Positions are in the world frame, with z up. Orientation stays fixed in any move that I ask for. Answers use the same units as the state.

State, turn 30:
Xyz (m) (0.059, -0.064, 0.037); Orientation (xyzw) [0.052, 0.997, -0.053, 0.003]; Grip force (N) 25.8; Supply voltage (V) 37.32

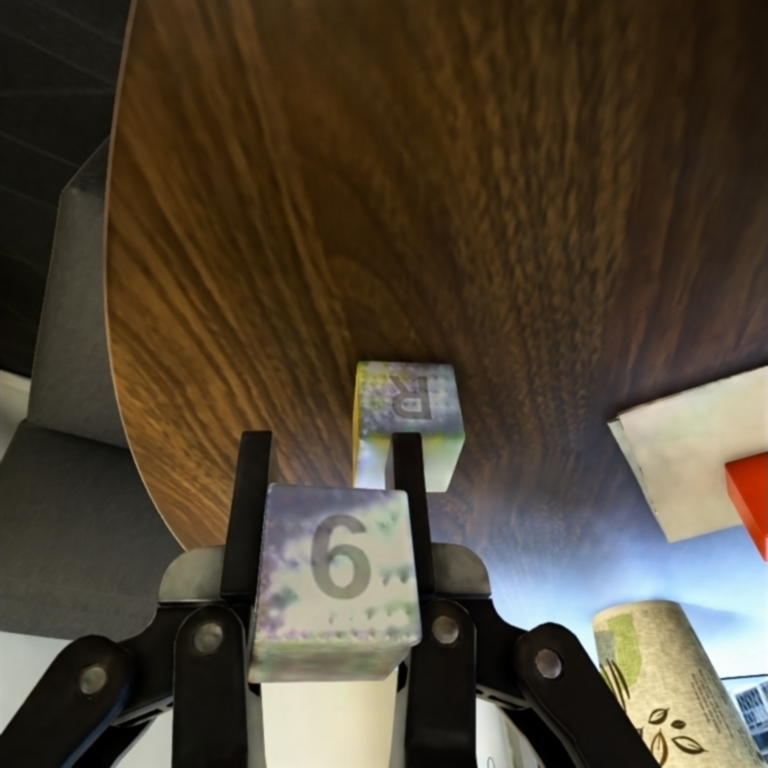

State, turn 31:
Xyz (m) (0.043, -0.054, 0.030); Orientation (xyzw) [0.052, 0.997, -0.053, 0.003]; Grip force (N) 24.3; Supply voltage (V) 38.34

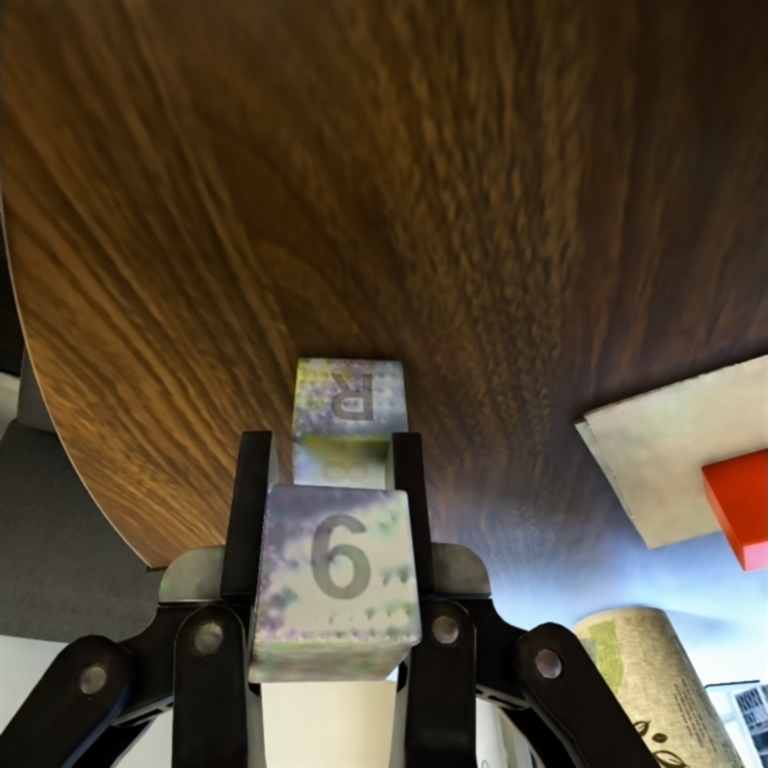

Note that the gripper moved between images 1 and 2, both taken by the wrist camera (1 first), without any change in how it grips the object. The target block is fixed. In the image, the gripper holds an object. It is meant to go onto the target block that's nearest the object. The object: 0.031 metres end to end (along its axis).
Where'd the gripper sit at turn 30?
(0.059, -0.064, 0.037)
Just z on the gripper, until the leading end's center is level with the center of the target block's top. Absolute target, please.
(0.043, -0.054, 0.011)
